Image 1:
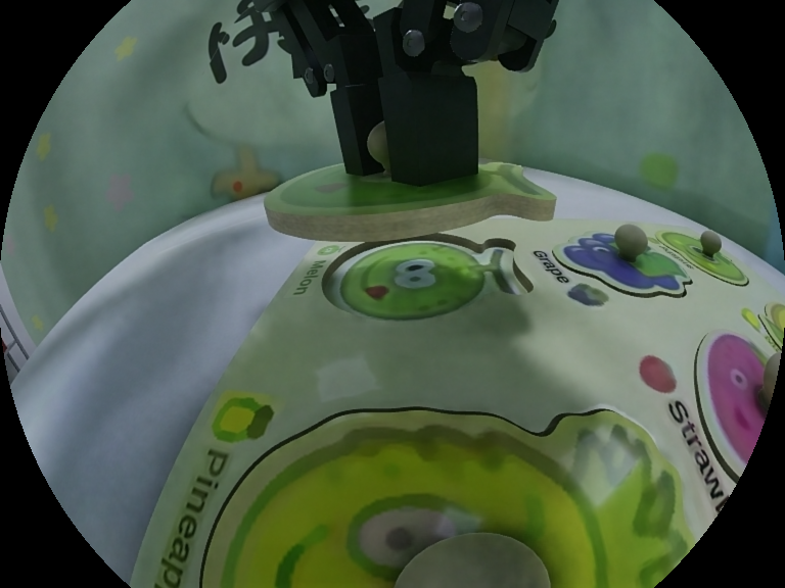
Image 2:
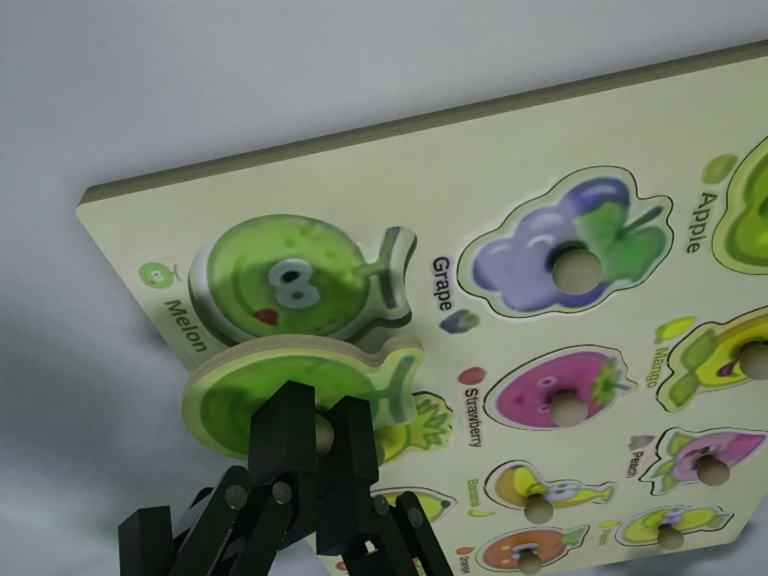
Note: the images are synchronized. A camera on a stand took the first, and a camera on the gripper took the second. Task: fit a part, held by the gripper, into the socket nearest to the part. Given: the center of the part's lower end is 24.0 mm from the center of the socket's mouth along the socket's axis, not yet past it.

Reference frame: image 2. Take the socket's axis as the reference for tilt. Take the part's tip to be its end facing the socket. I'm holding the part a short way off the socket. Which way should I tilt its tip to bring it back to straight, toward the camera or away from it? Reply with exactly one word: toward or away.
away
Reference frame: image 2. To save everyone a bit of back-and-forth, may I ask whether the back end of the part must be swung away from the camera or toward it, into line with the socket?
Toward
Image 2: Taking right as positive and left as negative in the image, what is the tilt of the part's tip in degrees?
-4°
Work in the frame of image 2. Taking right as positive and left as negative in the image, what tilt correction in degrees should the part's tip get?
4°
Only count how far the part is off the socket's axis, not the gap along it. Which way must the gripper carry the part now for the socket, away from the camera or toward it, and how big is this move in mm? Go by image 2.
Toward the camera, 12.4 mm.
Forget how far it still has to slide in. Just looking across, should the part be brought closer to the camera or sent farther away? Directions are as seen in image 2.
closer
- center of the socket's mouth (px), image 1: [430, 261]
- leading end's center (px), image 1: [414, 187]
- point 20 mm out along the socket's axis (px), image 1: [426, 194]
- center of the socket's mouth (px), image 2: [312, 292]
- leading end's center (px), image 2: [313, 393]
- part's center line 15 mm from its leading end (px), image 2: [318, 447]
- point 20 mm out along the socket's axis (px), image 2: [313, 349]
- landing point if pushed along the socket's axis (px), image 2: [312, 323]
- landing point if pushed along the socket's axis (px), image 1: [421, 281]
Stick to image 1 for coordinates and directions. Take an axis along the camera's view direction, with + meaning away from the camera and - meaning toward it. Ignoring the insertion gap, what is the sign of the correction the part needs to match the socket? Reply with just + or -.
+
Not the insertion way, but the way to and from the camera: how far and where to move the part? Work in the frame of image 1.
12.1 mm farther from the camera
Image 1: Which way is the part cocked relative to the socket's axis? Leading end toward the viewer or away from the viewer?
away
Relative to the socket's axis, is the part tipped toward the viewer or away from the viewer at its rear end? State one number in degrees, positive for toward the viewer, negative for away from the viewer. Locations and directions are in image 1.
5
